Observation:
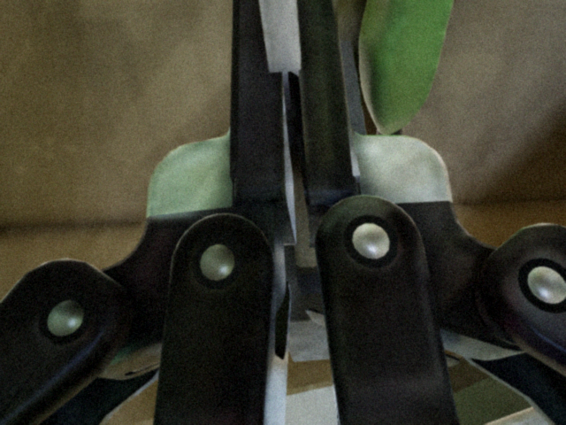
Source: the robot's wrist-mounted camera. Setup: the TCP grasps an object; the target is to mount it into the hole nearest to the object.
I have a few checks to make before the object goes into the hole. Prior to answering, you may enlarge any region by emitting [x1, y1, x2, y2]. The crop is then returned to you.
[230, 180, 370, 320]
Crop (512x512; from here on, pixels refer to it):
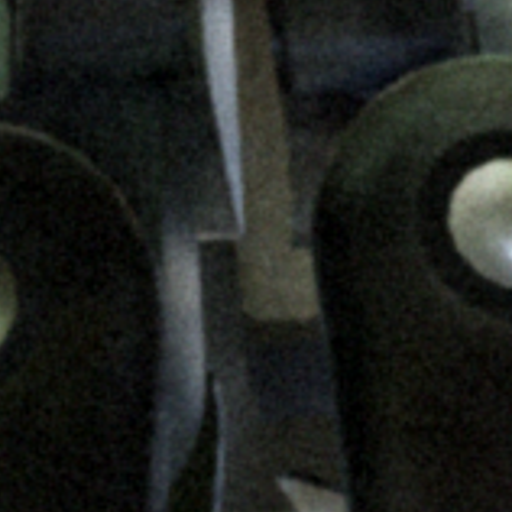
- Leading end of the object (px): (283, 311)
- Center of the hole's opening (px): (305, 378)
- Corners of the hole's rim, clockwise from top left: (240, 346), (364, 335), (371, 411), (245, 422)
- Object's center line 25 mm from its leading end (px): (256, 65)
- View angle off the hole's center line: 21 degrees
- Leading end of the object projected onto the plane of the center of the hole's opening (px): (286, 329)
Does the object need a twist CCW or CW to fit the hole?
It needs a 5° twist CCW.
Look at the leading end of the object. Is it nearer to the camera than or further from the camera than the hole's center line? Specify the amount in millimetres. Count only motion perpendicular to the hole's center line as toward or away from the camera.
Further, 3.5 mm
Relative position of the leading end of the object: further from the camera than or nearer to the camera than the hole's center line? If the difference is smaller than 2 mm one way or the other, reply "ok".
Further
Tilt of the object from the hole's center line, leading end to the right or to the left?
Left
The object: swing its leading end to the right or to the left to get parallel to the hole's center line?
Right
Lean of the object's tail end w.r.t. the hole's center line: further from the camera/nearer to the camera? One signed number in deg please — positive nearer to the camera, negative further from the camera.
-7
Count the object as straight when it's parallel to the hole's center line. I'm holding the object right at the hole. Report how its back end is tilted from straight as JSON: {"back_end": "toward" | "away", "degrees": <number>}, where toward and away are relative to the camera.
{"back_end": "away", "degrees": 7}
